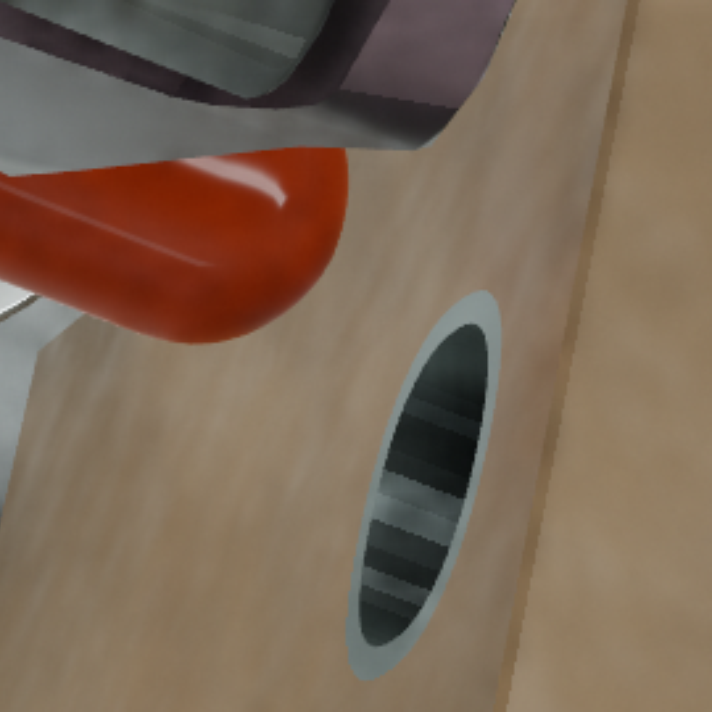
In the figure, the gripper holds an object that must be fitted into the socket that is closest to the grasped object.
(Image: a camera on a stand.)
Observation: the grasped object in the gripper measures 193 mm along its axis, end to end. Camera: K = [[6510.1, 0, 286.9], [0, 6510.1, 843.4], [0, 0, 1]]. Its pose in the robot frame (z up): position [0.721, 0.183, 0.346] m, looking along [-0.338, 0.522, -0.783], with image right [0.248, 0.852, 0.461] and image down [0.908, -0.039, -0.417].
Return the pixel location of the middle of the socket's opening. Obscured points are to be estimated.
(423, 484)

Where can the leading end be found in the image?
(333, 235)

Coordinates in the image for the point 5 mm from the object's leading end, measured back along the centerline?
(252, 204)

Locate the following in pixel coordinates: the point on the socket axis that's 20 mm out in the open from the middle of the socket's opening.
(98, 358)

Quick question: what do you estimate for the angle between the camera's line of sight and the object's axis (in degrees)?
72°

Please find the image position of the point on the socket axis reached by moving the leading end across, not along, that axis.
(277, 427)

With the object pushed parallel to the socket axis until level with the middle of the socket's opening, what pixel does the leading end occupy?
(478, 293)

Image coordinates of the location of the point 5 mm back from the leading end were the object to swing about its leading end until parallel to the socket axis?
(252, 203)

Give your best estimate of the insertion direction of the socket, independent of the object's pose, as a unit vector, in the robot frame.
[0.39, 0.92, 0.00]

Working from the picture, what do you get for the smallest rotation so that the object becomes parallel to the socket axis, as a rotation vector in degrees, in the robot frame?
[-1, 0, 0]

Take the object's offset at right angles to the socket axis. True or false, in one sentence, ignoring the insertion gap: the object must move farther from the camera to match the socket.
False, it must not move farther from the camera.

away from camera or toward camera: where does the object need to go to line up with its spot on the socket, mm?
toward camera, 3 mm

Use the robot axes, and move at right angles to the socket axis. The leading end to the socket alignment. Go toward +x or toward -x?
+x

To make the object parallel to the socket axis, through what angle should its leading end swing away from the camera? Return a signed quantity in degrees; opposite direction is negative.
0
